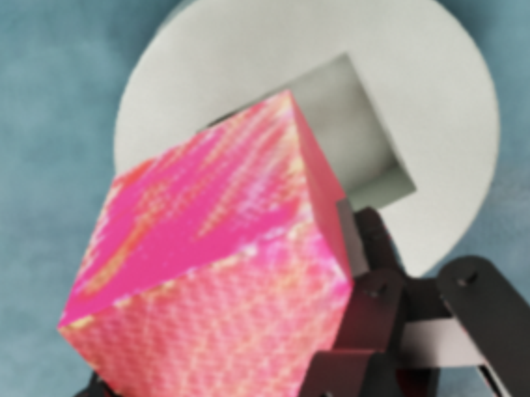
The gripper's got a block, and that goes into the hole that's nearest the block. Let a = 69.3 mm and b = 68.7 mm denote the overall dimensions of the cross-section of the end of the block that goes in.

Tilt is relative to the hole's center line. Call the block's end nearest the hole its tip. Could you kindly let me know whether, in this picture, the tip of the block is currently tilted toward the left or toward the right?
The tip is tilted toward the right.
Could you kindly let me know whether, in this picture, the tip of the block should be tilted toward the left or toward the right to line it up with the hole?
The tip should be tilted toward the left.
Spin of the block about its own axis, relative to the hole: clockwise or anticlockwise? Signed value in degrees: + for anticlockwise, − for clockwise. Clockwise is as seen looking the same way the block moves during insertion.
0.1
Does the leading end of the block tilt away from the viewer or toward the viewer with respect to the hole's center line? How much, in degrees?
Toward, 4.4°
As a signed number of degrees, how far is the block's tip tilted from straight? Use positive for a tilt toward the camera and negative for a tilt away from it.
+4.4°
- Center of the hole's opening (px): (309, 161)
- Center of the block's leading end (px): (246, 207)
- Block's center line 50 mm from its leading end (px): (249, 311)
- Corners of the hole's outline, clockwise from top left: (192, 131), (350, 48), (419, 190), (274, 260)
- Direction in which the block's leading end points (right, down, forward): [-0.03, -0.43, 0.90]
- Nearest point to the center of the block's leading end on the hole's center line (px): (323, 202)
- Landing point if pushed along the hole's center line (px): (243, 166)
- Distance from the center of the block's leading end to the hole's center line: 27.7 mm
